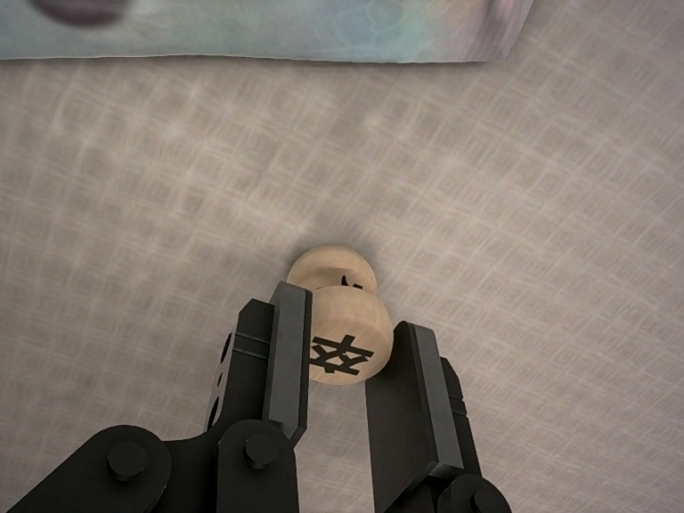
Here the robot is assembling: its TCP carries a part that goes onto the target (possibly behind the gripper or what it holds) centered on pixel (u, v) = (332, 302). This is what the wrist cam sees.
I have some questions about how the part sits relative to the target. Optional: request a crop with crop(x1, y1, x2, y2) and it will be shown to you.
crop(200, 150, 470, 420)
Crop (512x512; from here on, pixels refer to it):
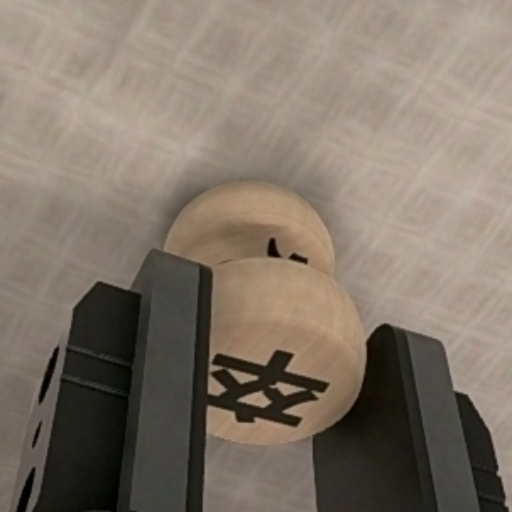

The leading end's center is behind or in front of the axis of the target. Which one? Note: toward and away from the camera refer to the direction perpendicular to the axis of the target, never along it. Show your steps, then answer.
Leading end at [263, 319], target at [251, 288]
Gap along the axis ≈ 16.0 mm
Pushed straight on, it lands at [253, 247]
Its miss has a component of 41.1 px toward the viewer
Scale that way ≈ 5.93 px/mm
Offset = 41.1 / 5.93 = 6.9 mm
Final answer: in front

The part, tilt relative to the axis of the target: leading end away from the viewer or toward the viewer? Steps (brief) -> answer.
Leading end at [263, 319]
10 mm back along its center line: [262, 382]
If it were straight, that would be at [270, 372]
The difference has a component of 9.5 px away from the viewer
At about 6.53 px/mm, that's 9.5 / 6.53 = 1.5 mm
Its back end leans asin(1.5 / 10) = 9° that way, so its leading end points toward the viewer
Final answer: toward

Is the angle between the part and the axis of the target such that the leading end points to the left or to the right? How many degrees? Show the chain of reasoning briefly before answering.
Leading end at [263, 319]
10 mm back along its center line: [262, 382]
If it were straight, that would be at [270, 372]
The difference has a component of 8.7 px to the left
At about 8.61 px/mm, that's 8.7 / 8.61 = 1.0 mm
Its back end leans asin(1.0 / 10) = 6° that way, so its leading end points to the right
Final answer: right, 6 degrees
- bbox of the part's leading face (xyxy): [168, 250, 358, 381]
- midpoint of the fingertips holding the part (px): [266, 387]
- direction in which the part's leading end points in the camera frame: [0.00, -0.66, 0.75]
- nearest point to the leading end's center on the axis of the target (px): [260, 363]
